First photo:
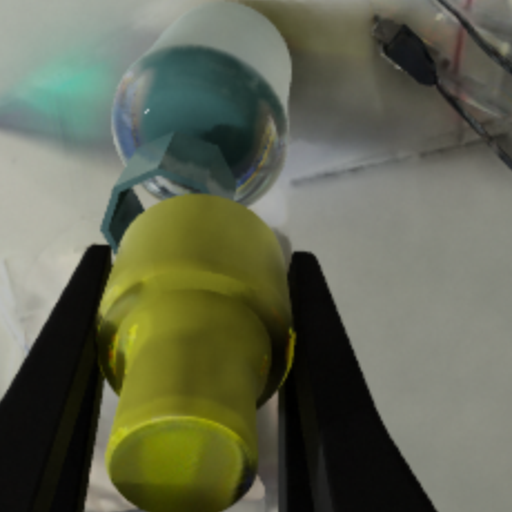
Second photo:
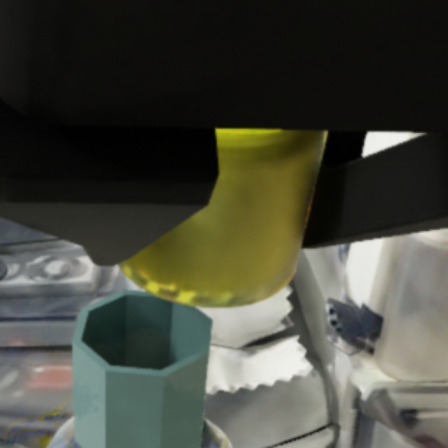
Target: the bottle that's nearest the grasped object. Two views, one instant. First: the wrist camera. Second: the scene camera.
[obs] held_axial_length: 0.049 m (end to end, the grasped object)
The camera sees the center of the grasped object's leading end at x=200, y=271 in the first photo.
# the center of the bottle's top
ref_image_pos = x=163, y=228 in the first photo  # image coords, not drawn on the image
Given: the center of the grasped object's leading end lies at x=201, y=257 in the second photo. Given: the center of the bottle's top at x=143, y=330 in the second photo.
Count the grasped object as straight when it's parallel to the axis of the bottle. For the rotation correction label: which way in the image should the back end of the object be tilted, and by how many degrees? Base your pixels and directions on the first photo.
Left, 4°
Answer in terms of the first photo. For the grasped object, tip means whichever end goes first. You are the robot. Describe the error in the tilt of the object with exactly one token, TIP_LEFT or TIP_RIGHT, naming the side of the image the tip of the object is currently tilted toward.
TIP_LEFT
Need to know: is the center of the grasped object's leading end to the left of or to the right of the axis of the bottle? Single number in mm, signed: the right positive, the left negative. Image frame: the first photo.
8.5
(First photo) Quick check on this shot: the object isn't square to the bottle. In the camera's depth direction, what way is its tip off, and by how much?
Away from the camera, 2°
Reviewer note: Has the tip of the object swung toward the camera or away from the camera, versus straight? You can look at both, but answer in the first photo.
The tip has swung 2° away from the camera.
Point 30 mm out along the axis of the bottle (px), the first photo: x=131, y=311
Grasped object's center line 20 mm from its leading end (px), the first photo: x=194, y=335
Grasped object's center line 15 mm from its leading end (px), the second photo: x=215, y=168
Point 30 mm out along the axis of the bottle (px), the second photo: x=149, y=163
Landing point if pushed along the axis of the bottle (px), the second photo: x=195, y=329
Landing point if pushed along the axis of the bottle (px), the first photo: x=209, y=236
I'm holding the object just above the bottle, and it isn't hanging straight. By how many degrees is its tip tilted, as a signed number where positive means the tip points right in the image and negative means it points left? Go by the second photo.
-4°
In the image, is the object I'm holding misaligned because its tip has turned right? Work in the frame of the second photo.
No
